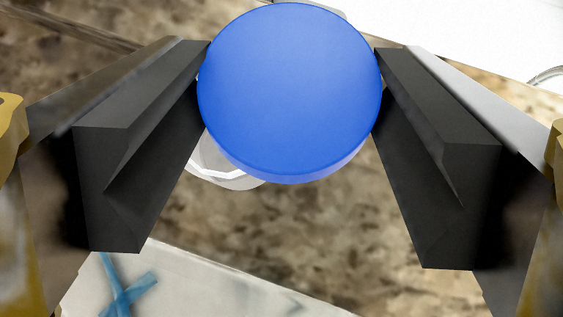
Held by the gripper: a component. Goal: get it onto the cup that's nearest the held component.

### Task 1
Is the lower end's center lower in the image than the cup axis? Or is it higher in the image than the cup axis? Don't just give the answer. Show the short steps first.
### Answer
Lower end at (289, 99), cup at (224, 122)
Gap along the axis ≈ 47.3 mm
Pushed straight on, it lands at (290, 136)
Its miss has a component of 14.4 px toward the bottom of the picture
Scale that way ≈ 2.7 px/mm
Offset = 14.4 / 2.7 = 5.3 mm
So: Lower
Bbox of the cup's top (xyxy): [171, 71, 277, 175]
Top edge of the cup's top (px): (225, 70)
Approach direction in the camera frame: [0.03, 0.16, 0.99]
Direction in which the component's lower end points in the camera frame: [0.01, 0.25, 0.97]
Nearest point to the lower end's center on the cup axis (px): (198, 80)
